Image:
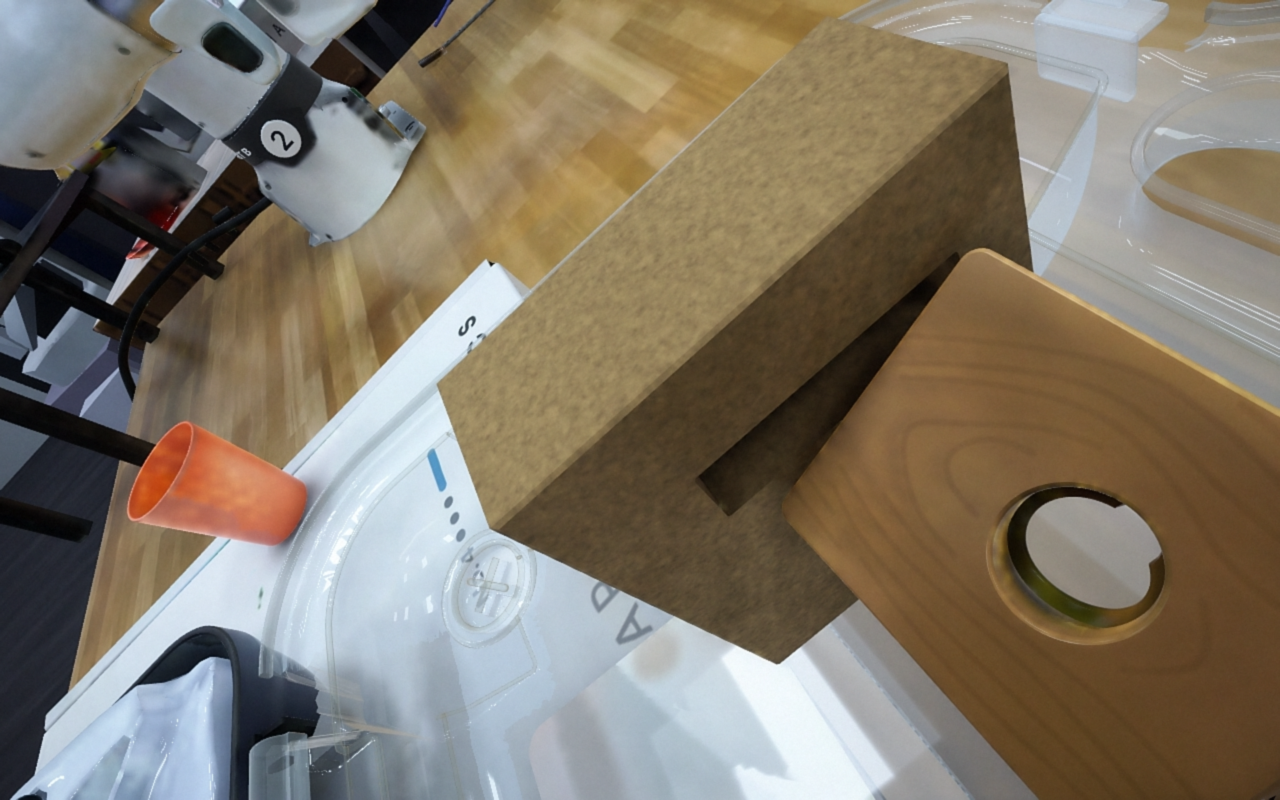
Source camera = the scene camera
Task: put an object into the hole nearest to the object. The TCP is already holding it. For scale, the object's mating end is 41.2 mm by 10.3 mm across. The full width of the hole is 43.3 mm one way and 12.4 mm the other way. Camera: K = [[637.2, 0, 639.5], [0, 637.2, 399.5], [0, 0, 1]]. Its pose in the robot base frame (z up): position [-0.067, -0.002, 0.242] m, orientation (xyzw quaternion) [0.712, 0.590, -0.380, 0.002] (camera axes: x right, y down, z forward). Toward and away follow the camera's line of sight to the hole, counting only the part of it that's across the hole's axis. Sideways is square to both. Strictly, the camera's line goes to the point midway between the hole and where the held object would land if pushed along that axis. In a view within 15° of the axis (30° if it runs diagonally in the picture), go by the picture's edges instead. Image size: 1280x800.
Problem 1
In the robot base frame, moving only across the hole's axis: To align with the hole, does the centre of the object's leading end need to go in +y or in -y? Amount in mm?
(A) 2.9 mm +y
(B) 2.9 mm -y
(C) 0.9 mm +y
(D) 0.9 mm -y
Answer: B
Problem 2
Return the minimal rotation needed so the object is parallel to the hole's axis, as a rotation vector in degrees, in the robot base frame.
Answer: [4, -7, -3]
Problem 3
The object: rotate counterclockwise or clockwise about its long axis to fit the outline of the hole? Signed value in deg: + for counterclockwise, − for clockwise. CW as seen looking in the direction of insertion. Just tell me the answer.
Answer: -28
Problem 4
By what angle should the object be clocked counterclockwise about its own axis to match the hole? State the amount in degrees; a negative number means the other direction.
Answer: -28
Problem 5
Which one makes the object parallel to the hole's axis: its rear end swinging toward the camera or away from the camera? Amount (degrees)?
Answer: Toward, 9°
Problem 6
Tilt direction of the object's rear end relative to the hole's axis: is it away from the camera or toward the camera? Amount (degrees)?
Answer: Away, 9°
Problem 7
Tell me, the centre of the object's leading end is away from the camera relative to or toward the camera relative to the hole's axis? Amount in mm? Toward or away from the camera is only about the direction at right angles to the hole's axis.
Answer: Away, 0.8 mm
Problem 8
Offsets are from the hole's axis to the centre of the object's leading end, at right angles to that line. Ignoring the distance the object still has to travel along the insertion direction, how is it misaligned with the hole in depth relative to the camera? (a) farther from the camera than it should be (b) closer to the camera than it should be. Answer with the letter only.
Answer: a
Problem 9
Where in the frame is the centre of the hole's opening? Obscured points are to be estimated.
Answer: (834, 394)
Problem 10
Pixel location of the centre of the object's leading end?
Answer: (870, 391)
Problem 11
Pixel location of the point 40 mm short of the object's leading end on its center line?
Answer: (1202, 657)
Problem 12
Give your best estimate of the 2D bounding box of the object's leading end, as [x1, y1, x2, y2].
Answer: [778, 245, 987, 502]
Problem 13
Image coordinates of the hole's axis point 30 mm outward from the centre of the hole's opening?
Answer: (1030, 570)
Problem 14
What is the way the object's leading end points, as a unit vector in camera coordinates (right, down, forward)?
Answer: [-0.54, -0.61, 0.59]
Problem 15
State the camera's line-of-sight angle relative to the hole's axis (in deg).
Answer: 57°
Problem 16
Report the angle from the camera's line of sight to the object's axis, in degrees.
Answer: 68°
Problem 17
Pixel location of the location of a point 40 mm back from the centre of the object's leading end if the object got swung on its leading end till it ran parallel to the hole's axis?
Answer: (1196, 665)
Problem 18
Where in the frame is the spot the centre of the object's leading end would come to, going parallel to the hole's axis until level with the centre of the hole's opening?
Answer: (854, 377)
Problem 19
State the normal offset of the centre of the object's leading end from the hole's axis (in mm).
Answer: 3.4 mm
